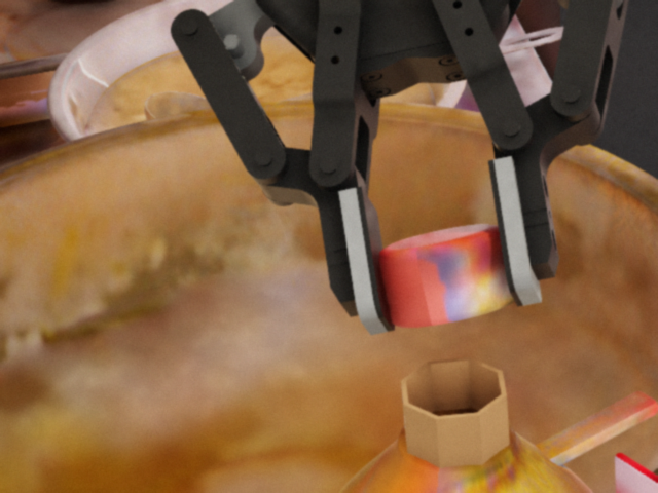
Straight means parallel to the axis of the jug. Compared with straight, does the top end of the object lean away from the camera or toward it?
away
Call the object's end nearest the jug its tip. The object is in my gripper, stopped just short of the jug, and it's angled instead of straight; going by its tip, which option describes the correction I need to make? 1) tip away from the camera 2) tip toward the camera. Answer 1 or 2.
1
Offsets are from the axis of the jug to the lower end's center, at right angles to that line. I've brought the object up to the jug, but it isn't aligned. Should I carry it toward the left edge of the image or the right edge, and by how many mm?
The left edge, 1.9 mm
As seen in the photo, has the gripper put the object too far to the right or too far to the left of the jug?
It has put it too far to the right.
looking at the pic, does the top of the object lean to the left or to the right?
left
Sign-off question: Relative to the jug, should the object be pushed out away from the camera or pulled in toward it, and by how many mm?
In toward the camera, 23.9 mm
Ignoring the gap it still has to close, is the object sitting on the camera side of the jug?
No
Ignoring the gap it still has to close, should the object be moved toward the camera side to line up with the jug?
Yes
